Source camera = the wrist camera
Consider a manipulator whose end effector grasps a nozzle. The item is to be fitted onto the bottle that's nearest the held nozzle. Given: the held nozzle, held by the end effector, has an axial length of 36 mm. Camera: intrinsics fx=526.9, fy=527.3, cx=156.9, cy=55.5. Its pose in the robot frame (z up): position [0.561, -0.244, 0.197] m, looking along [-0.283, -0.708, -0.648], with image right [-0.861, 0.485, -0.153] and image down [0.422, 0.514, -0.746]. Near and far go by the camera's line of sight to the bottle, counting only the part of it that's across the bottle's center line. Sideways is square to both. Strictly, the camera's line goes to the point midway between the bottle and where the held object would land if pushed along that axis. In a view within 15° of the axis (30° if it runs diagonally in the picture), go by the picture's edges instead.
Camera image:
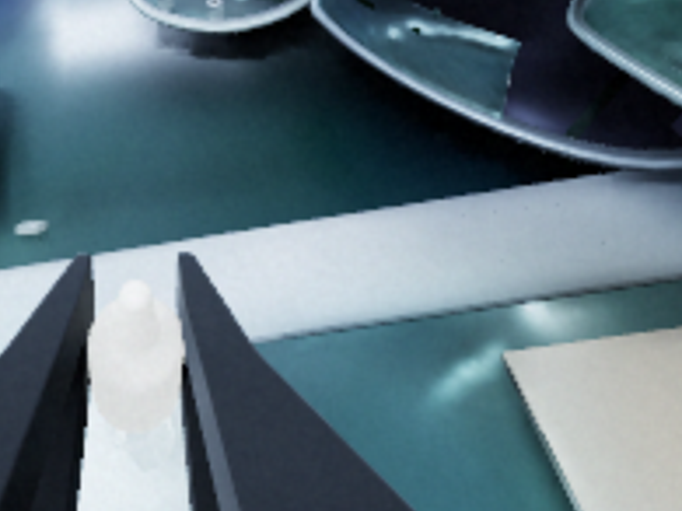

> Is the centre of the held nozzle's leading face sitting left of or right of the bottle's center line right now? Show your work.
Lower end at (136, 380), bottle at (133, 414)
Gap along the axis ≈ 17.8 mm
Pushed straight on, it lands at (151, 409)
Its miss has a component of 18.9 px right
Scale that way ≈ 5.09 px/mm
Offset = 18.9 / 5.09 = 3.7 mm
So: Right
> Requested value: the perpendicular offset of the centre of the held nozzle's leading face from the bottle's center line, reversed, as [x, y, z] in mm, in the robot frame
[3.8, -1.2, 0.0]
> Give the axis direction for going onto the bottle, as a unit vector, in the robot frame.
[0.00, 0.00, -1.00]
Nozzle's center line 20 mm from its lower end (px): (133, 335)
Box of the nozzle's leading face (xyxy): [91, 333, 181, 433]
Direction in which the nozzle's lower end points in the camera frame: [0.00, 0.76, 0.65]
